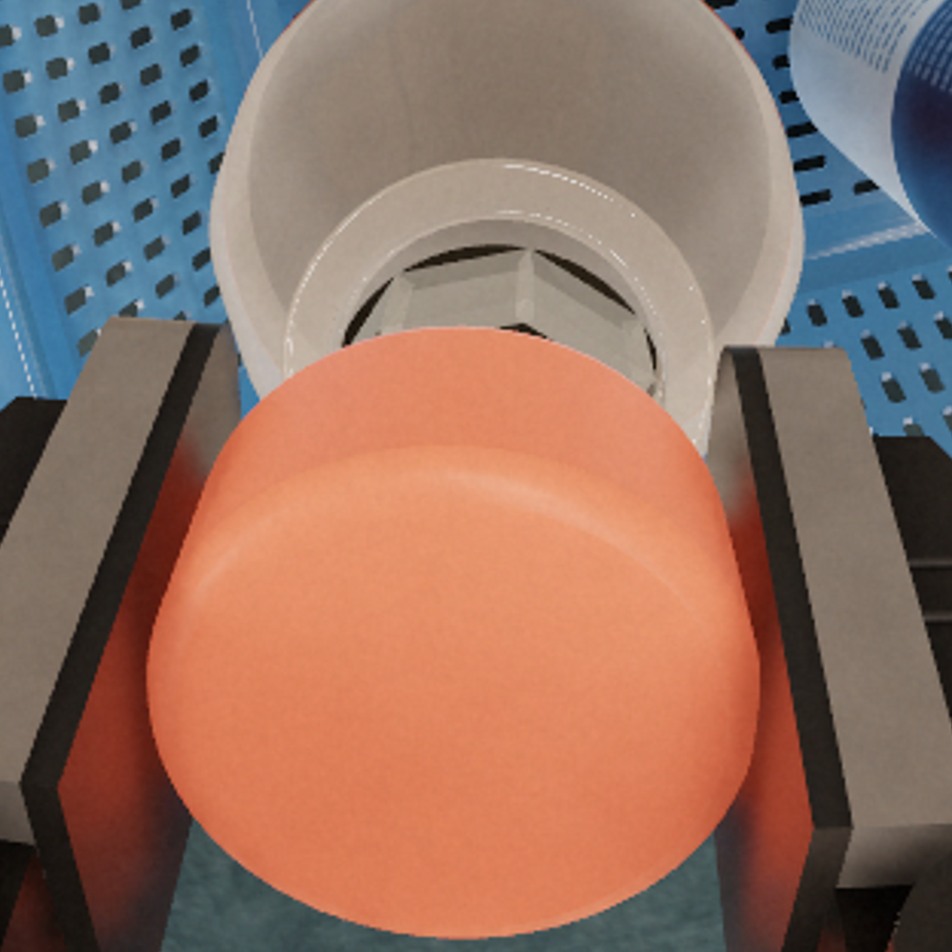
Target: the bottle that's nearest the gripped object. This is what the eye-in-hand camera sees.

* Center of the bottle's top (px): [493, 480]
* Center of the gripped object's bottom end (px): [461, 556]
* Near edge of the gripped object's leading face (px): [478, 317]
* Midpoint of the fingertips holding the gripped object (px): [467, 529]
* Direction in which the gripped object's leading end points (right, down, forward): [-0.01, -0.25, 0.97]
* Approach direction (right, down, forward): [0.00, -0.14, 0.99]
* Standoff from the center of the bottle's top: 11.3 mm
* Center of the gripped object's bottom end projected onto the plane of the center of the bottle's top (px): [468, 480]
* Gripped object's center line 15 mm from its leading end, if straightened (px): [449, 689]
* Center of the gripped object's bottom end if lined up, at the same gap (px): [489, 557]

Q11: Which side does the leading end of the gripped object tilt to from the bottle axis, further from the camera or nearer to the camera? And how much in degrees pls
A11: Nearer, 6.2 degrees

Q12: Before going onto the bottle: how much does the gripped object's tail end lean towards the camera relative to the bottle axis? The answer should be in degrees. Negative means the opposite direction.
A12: -6.2
